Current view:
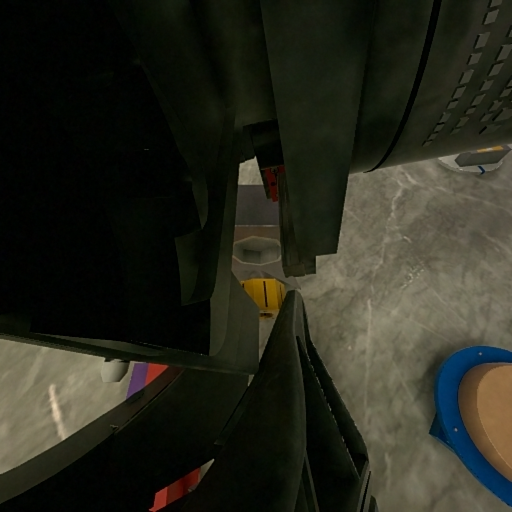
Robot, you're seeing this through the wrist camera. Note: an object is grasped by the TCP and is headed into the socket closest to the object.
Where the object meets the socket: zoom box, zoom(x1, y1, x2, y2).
zoom(200, 210, 320, 330)
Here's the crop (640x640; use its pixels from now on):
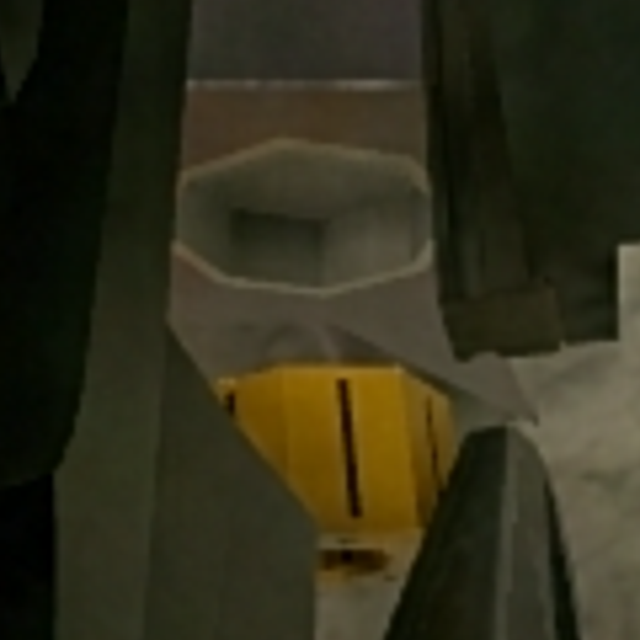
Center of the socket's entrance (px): (305,226)
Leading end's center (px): (303,408)
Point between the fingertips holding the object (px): (315,456)
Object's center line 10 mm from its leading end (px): (310,496)
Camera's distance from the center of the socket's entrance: 13.8 cm
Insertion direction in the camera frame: [0.01, -0.87, 0.49]
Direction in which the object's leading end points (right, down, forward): [-0.07, -0.89, 0.45]
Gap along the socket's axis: 23.8 mm
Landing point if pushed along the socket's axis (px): (304,226)
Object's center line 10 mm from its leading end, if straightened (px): (303,496)

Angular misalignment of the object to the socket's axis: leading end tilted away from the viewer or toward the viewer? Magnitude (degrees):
Toward, 2 deg

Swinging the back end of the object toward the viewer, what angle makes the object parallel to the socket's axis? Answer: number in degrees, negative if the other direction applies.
2

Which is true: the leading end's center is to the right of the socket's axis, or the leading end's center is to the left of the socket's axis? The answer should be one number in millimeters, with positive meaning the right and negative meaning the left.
-0.2

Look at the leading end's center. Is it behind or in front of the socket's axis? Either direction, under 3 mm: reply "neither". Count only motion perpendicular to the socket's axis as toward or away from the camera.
neither

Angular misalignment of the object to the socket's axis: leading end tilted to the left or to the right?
Left

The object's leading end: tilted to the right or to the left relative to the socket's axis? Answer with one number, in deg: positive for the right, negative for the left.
-5
